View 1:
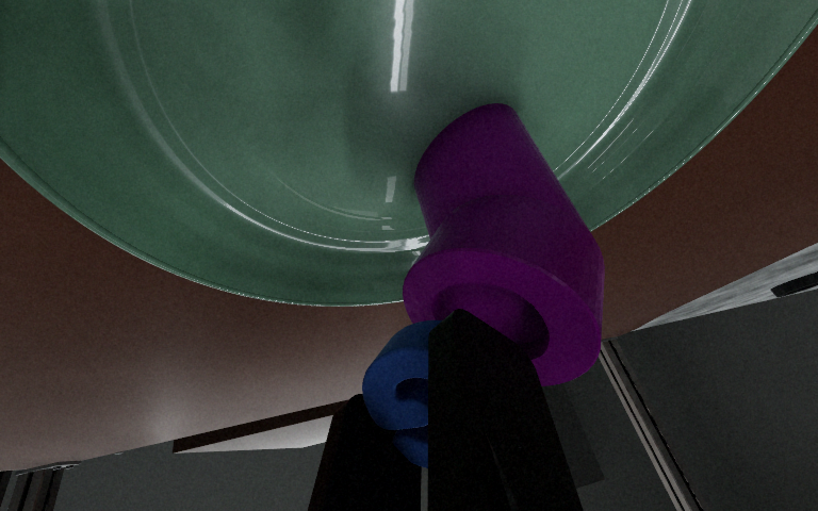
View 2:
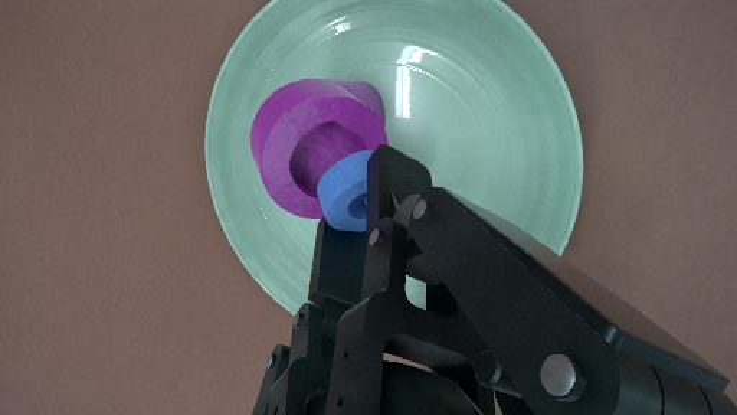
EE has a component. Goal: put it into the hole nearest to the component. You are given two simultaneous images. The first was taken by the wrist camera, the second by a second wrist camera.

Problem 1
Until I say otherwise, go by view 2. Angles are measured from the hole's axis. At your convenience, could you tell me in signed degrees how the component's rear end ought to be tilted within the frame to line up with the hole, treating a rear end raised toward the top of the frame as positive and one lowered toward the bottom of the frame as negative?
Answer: +23°

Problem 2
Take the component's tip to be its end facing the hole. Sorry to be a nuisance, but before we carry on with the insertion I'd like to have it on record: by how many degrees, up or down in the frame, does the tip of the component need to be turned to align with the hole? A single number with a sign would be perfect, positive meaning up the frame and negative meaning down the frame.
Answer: -23°
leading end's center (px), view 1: (445, 378)
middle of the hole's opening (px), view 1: (487, 327)
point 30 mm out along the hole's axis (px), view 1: (449, 431)
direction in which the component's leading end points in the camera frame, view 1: [0.36, -0.29, 0.89]
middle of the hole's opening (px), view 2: (328, 162)
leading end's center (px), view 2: (356, 181)
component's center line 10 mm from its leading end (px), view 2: (365, 201)
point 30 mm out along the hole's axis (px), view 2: (353, 195)
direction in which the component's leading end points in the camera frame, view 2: [-0.32, -0.78, 0.54]
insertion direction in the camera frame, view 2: [-0.37, -0.48, 0.80]
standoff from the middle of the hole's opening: 19.5 mm
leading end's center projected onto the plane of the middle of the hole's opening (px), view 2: (340, 160)
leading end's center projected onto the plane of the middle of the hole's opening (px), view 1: (470, 318)
